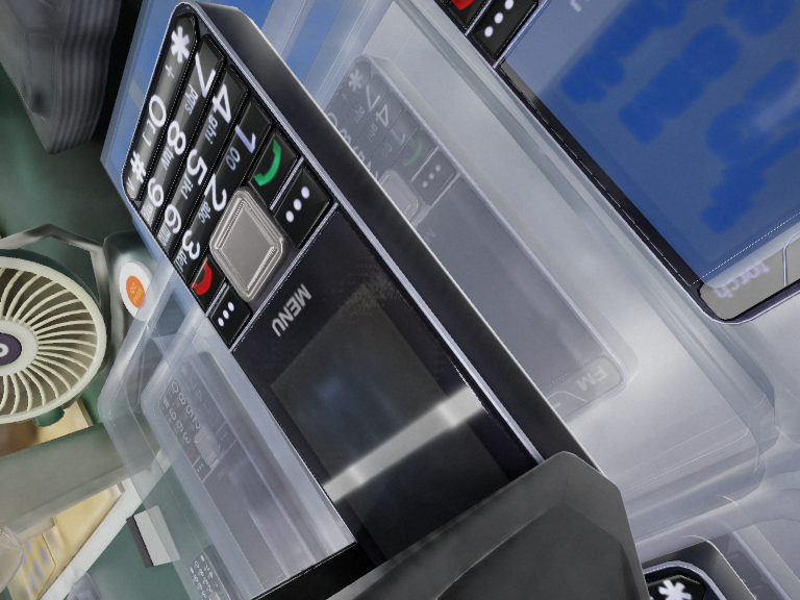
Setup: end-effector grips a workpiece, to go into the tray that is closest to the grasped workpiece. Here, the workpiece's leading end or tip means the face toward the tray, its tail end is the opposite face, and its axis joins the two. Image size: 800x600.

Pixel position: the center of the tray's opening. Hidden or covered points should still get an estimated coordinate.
(414, 281)

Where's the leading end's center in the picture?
(353, 305)

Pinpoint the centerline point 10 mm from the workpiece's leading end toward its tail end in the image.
(319, 320)

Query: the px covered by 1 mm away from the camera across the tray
3.2

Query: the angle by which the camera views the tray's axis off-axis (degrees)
39

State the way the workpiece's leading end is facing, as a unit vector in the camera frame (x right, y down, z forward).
[0.59, -0.28, 0.76]

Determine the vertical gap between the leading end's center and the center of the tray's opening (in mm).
26

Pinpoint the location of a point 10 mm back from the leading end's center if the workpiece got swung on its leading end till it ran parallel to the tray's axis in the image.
(317, 316)

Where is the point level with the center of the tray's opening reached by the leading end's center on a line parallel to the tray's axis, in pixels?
(425, 282)

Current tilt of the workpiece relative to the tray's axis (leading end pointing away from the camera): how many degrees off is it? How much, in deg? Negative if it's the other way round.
1

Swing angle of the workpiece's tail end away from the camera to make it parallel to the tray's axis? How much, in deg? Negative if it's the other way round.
1

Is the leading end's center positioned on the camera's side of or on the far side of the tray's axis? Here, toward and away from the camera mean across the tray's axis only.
camera's side

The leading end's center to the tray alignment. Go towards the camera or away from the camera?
away

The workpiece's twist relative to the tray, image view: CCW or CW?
CW

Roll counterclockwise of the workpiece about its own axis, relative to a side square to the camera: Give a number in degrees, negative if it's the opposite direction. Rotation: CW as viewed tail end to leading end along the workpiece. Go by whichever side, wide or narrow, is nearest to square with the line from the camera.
17

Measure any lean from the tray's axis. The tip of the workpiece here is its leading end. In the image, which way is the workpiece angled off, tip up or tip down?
Tip up

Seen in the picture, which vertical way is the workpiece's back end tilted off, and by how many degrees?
Down, 4°
